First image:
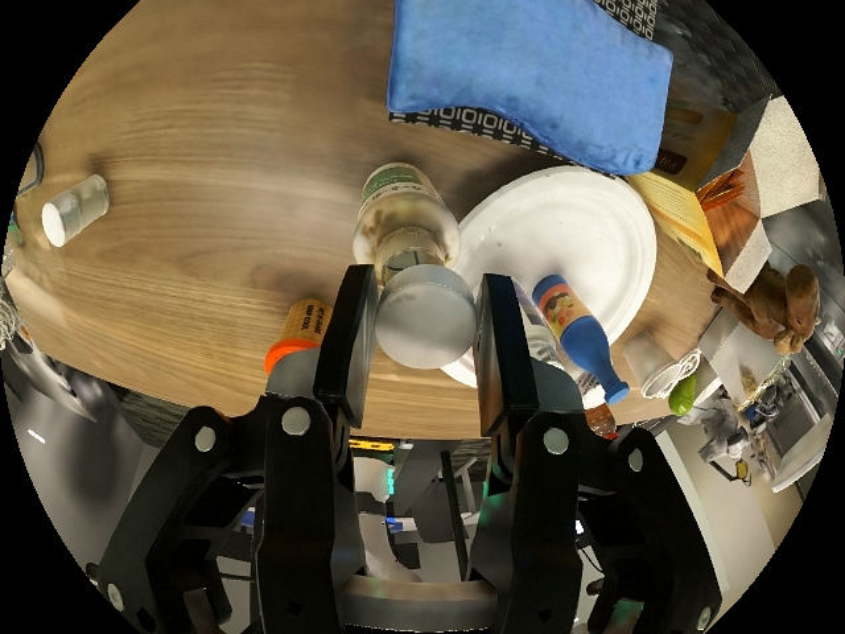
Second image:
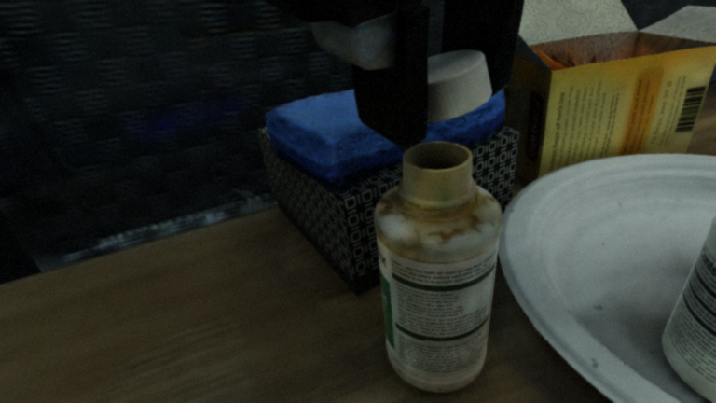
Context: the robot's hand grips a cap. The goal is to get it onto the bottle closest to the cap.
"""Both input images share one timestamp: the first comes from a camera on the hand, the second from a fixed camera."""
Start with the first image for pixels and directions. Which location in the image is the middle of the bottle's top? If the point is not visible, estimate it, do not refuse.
(413, 276)
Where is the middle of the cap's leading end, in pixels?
(426, 308)
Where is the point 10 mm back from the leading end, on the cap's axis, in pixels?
(426, 328)
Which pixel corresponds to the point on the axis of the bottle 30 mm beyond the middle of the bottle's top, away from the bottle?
(426, 342)
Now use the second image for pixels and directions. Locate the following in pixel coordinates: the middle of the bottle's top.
(437, 154)
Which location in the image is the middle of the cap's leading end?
(443, 103)
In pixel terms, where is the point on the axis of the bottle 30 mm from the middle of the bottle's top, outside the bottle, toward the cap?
(437, 55)
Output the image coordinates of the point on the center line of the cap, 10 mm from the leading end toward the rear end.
(436, 70)
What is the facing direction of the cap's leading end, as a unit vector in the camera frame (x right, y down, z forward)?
[0.31, 0.82, 0.49]
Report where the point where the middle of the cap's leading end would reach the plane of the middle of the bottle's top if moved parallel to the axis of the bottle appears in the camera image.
(443, 153)
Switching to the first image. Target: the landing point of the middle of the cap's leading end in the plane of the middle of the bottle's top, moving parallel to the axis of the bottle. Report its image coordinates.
(419, 278)
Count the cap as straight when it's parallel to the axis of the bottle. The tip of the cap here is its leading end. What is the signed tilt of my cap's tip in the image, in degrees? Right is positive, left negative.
8°
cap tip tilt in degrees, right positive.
8
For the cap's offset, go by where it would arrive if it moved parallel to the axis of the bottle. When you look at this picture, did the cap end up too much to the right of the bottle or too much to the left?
right
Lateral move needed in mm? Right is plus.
-2 mm
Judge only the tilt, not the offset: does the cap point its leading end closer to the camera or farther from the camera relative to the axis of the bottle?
farther
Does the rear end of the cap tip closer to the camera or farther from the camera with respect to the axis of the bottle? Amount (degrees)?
closer, 10 degrees
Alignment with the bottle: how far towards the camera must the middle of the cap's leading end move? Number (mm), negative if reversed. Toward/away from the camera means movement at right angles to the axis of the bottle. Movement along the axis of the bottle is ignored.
1
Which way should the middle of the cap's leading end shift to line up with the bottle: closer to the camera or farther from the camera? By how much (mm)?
closer, 1 mm
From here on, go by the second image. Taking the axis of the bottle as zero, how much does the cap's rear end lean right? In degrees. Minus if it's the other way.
-13
